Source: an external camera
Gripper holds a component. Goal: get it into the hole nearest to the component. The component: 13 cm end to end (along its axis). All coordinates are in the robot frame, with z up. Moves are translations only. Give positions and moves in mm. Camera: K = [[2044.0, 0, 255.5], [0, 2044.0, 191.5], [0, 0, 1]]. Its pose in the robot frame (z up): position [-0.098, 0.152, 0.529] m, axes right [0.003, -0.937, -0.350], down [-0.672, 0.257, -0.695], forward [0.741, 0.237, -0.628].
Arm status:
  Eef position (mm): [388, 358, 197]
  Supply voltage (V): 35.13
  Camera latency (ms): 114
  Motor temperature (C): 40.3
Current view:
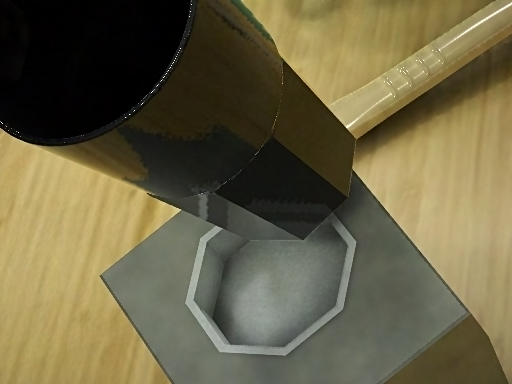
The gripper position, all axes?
[388, 358, 197]

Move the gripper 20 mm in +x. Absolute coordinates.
[408, 358, 197]

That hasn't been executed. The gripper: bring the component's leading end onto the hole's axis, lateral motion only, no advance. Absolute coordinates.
[359, 372, 187]
